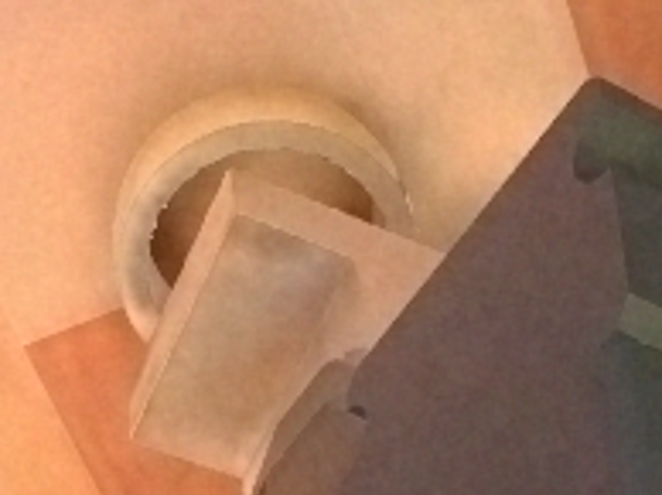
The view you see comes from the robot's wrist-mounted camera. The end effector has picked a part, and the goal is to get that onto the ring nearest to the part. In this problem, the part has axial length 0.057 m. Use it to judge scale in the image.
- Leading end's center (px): [290, 318]
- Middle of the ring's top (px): [270, 265]
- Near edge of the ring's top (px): [236, 122]
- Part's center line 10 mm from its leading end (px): [298, 355]
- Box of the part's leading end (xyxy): [129, 164, 452, 458]
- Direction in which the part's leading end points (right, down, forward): [-0.15, -0.40, 0.90]
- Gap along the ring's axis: 23 mm
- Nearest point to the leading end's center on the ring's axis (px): [287, 340]
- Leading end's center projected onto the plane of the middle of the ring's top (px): [273, 244]
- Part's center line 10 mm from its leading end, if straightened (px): [299, 355]
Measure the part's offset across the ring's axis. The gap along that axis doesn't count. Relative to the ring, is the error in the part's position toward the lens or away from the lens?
Toward the lens
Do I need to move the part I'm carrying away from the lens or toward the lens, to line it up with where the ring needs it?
I need to move it away from the lens.
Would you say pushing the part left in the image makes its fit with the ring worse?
No
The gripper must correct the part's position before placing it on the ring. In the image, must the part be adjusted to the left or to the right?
To the left
